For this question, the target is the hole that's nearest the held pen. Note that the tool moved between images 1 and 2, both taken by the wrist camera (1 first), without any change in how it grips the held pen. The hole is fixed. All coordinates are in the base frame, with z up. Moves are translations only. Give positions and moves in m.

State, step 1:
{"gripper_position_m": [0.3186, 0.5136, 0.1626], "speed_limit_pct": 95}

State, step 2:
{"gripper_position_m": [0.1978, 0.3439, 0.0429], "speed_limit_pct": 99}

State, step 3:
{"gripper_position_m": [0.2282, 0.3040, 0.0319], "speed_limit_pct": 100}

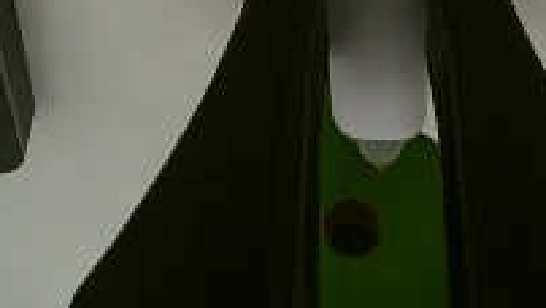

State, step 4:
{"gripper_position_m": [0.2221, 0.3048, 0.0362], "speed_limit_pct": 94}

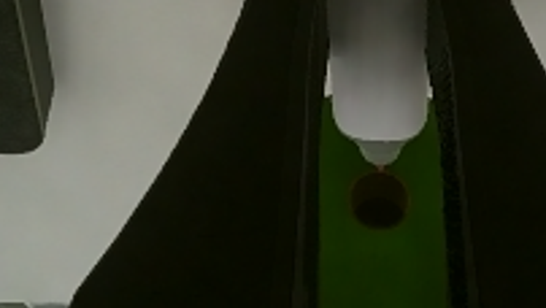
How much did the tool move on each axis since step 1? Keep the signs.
[-0.0965, -0.2088, -0.1264]
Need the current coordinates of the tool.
[0.2221, 0.3048, 0.0362]
